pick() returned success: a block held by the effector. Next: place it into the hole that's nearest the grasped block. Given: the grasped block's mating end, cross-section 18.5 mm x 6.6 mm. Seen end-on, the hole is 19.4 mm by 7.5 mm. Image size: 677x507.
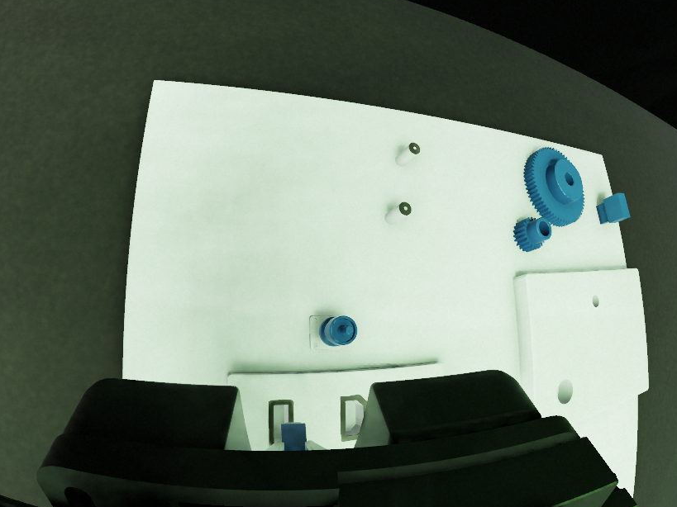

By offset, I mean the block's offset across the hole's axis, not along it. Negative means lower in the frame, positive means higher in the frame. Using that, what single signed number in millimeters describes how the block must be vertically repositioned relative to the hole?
+3.9 mm

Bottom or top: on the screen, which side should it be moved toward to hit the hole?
top

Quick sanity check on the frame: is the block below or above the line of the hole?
Below

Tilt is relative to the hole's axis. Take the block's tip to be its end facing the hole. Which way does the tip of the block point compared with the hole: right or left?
Right
